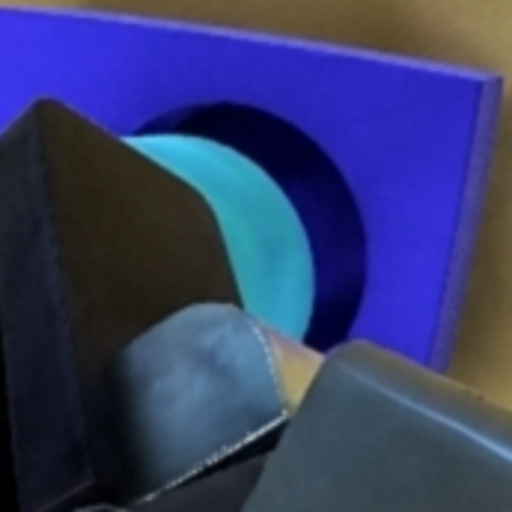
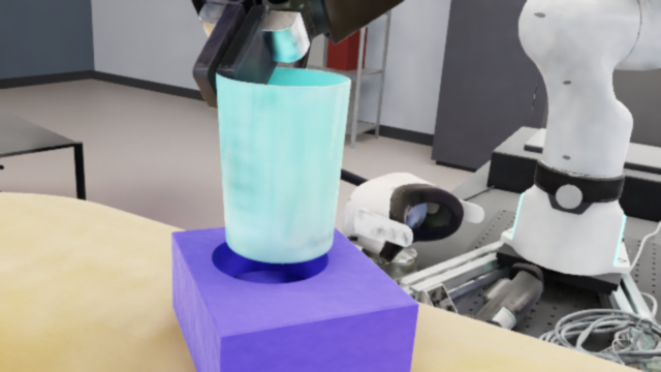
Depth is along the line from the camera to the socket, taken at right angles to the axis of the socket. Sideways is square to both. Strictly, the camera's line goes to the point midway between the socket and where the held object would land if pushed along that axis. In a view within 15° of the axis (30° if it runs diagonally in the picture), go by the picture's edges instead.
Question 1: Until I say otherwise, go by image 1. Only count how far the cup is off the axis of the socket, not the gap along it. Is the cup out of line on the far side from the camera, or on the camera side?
On the far side from the camera, 3.7 mm.
